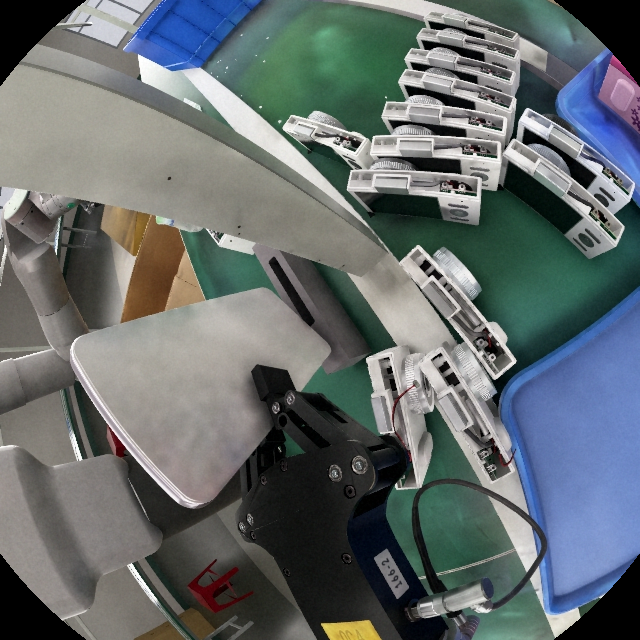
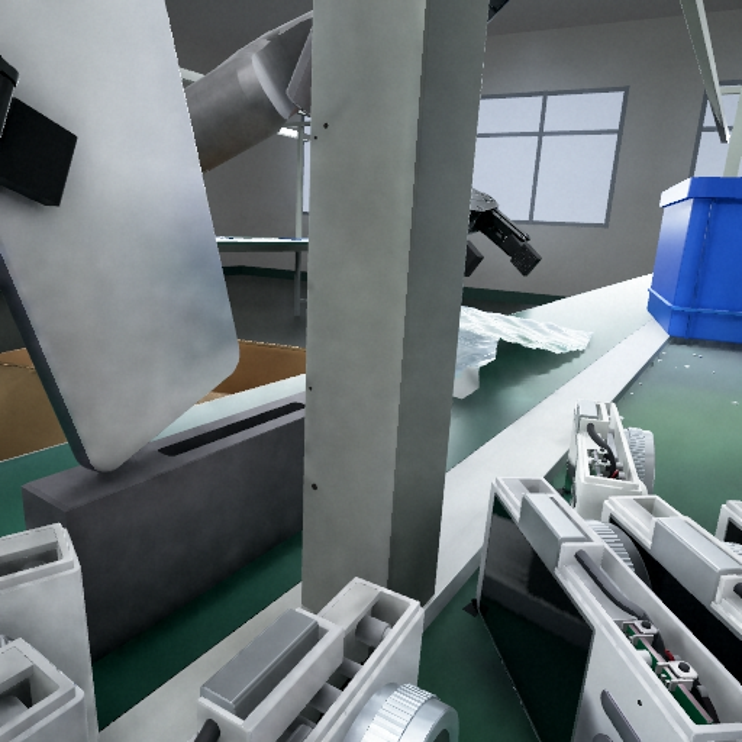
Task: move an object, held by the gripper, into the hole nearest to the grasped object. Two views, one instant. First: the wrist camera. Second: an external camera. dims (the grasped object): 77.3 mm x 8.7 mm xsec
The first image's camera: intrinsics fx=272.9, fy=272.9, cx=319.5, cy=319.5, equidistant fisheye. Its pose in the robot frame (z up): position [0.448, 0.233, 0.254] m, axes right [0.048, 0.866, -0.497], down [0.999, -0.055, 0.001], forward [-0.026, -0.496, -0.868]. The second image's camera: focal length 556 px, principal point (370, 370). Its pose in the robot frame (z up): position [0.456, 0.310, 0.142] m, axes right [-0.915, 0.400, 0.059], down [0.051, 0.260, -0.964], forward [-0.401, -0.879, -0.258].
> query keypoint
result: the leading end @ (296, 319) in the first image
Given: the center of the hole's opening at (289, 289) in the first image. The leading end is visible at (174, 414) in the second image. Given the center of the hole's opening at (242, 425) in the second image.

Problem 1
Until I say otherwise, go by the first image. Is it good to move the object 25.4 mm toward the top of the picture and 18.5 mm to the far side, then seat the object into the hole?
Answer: No. Tilt the object's back end 11 degrees toward the top of the picture and 14 degrees to the far side, pivoting on its leading end. Twist it 9 degrees clockwise, as seen from its back end. Then make that move, and guide it straight in.
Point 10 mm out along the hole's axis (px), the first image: (283, 288)
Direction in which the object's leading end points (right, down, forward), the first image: [0.28, -0.21, 0.94]
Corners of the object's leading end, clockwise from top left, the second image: (91, 471), (222, 367), (239, 370), (110, 477)
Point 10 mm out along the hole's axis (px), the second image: (242, 402)
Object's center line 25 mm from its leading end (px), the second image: (156, 356)
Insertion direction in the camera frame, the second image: [-0.06, 0.96, 0.26]
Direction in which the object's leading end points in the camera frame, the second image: [0.06, 0.85, 0.52]
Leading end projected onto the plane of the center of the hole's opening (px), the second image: (175, 445)
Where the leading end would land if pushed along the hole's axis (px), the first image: (304, 319)

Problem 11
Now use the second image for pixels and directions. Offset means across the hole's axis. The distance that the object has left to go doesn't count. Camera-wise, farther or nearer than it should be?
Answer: Nearer
